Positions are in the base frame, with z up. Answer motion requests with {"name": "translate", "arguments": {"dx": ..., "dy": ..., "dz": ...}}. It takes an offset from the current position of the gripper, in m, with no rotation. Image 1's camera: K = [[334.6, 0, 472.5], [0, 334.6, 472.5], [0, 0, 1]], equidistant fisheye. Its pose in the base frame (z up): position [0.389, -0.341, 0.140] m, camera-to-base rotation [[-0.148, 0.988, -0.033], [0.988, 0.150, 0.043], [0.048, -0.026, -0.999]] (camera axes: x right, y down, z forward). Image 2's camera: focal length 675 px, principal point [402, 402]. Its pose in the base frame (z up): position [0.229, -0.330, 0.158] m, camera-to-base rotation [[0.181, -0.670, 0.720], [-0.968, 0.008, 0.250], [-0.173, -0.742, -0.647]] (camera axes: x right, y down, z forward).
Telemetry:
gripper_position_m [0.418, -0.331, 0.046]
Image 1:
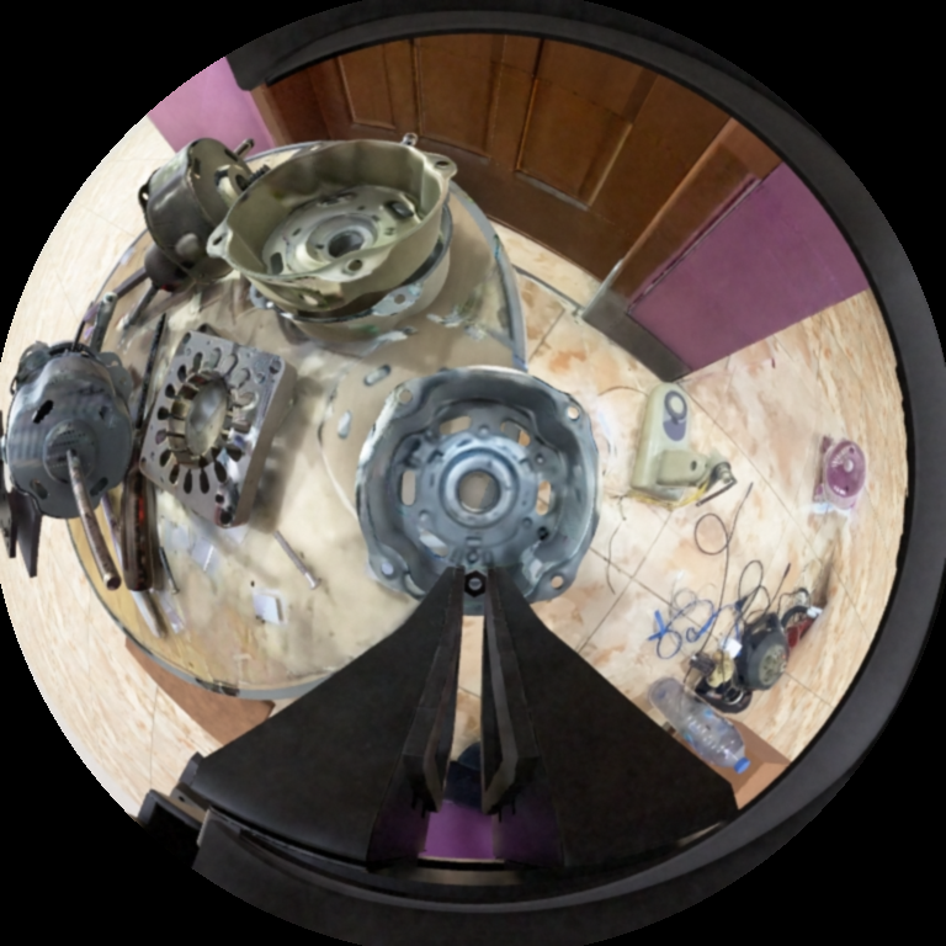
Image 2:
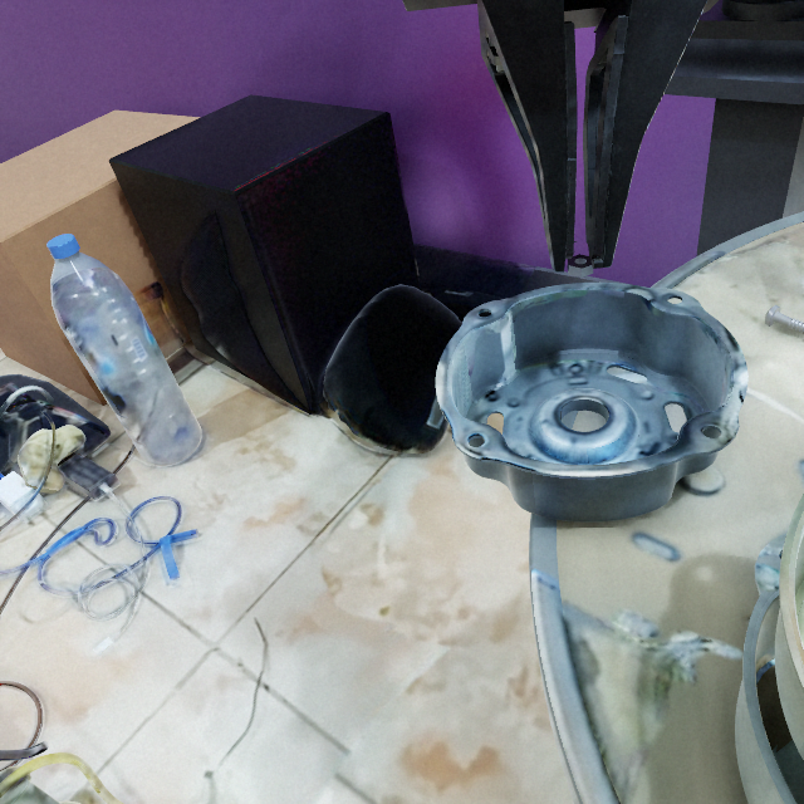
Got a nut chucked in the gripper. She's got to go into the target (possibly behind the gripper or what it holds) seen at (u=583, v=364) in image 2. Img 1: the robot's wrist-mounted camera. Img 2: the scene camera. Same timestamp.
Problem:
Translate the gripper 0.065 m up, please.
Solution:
{"name": "translate", "arguments": {"dx": 0.000, "dy": 0.000, "dz": 0.065}}
